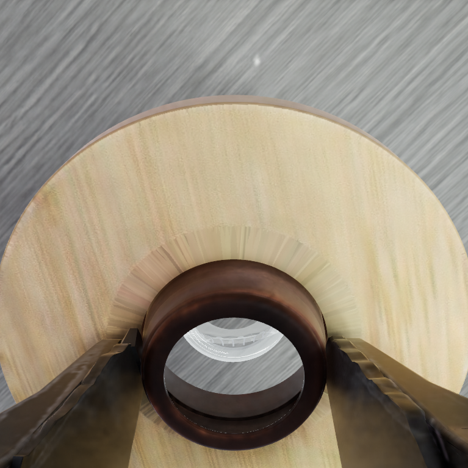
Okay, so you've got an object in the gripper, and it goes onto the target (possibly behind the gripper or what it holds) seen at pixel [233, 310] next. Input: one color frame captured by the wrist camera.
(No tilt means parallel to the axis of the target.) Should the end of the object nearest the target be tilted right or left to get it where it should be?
left
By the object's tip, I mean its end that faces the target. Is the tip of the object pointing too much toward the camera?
Yes
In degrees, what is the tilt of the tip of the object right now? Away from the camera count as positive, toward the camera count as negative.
-6°
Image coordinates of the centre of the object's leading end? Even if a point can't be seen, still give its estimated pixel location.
(233, 321)
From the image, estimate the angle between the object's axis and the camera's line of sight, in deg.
29
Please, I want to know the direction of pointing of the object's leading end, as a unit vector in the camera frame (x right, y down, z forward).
[0.01, -0.36, 0.93]
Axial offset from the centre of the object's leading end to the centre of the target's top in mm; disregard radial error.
8.5 mm
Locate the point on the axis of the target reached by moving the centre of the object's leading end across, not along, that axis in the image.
(234, 322)
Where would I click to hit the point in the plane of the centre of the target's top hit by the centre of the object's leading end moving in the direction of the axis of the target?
(232, 309)
